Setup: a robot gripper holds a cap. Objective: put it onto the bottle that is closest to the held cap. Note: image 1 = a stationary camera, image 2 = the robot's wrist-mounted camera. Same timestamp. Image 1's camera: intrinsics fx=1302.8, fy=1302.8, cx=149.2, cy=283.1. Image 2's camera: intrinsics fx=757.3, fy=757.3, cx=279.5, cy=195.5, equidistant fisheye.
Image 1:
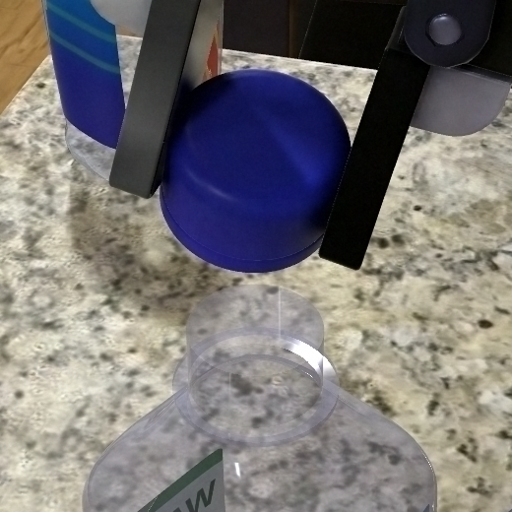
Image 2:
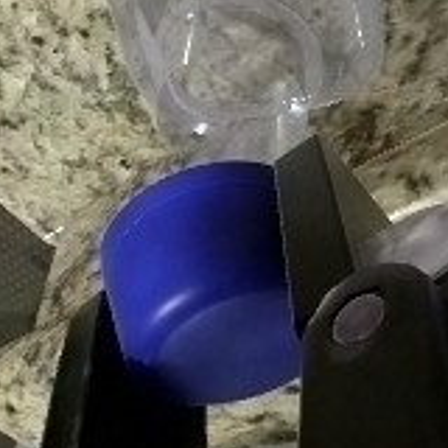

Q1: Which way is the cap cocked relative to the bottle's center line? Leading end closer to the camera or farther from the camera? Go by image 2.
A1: Closer
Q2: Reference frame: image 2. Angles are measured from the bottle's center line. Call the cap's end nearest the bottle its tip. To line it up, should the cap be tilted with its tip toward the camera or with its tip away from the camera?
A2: Tilt it 3° with its tip away from the camera.
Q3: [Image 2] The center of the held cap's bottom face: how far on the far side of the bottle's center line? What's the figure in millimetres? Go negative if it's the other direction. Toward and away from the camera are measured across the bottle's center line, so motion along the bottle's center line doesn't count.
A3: 0.4
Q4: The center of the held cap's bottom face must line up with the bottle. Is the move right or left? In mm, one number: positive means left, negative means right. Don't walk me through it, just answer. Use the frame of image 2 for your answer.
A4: -1.5
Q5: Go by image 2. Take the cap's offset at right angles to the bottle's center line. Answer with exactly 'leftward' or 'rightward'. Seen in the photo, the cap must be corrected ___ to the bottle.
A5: rightward
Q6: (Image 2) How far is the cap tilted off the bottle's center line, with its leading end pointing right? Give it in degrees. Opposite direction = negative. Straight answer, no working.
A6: -19
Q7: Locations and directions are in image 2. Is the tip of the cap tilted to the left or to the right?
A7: The tip is tilted to the left.
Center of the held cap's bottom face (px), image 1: [247, 198]
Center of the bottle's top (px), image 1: [254, 327]
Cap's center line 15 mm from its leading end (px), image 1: [260, 145]
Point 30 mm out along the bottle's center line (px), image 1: [254, 198]
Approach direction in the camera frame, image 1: [0.06, 0.76, 0.65]
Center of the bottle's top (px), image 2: [230, 116]
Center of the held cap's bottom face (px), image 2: [209, 242]
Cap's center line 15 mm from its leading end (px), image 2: [241, 329]
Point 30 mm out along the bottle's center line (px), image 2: [219, 245]
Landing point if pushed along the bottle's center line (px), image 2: [221, 116]
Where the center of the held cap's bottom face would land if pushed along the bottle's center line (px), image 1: [249, 323]
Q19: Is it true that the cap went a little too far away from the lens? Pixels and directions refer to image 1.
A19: Yes
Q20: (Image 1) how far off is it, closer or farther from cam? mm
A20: farther, 1.1 mm
